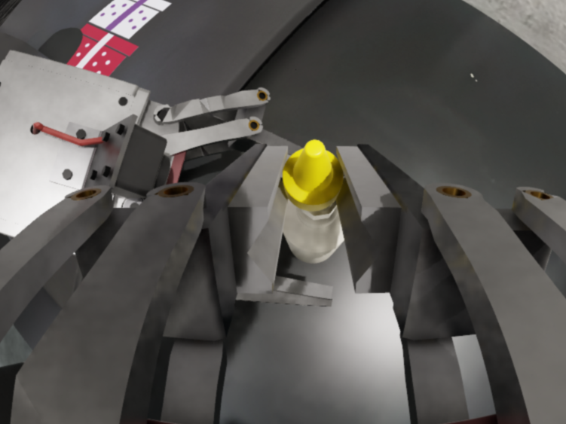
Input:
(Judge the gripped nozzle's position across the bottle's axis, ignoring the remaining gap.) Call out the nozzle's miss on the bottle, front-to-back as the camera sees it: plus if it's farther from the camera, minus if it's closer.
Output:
+1.9 mm

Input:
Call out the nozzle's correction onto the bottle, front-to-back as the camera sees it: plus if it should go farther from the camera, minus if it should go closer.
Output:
-1.9 mm

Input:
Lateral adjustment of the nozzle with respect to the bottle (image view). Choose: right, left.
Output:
Right

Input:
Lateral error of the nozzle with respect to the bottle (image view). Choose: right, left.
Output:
Left

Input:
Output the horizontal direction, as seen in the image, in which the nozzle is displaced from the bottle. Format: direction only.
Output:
left
